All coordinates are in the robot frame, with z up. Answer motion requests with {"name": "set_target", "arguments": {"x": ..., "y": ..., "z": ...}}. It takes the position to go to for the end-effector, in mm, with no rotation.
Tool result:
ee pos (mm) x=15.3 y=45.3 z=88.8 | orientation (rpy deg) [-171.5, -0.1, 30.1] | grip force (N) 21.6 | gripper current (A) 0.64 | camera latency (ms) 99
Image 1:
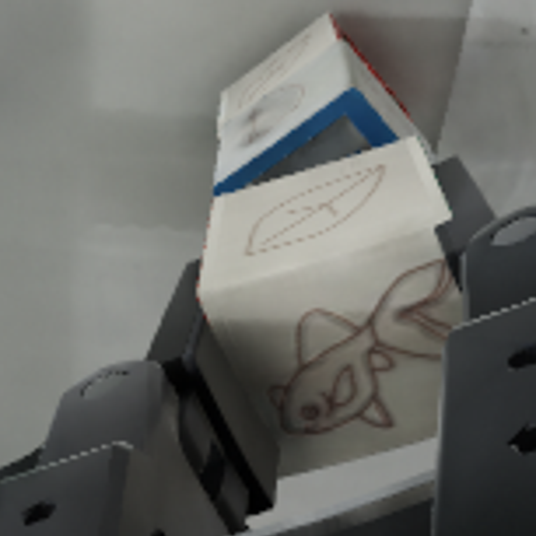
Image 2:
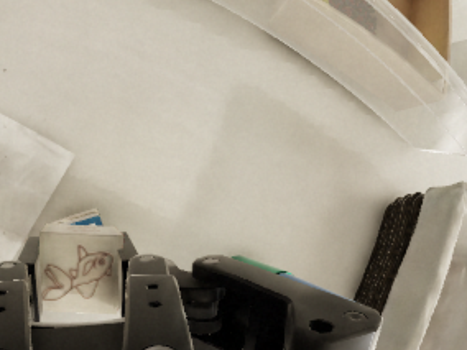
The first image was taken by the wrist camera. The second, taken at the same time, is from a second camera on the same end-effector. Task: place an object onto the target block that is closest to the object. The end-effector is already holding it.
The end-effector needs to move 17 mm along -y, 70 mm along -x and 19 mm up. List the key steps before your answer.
Now at x=15.3 y=45.3 z=88.8
Move by x=-70.0 y=-17.0 z=19.0
x: 15.3 - 70.0 = -54.7
y: 45.3 - 17.0 = 28.3
z: 88.8 + 19.0 = 107.8
Answer: {"name": "set_target", "arguments": {"x": -54.7, "y": 28.3, "z": 107.8}}
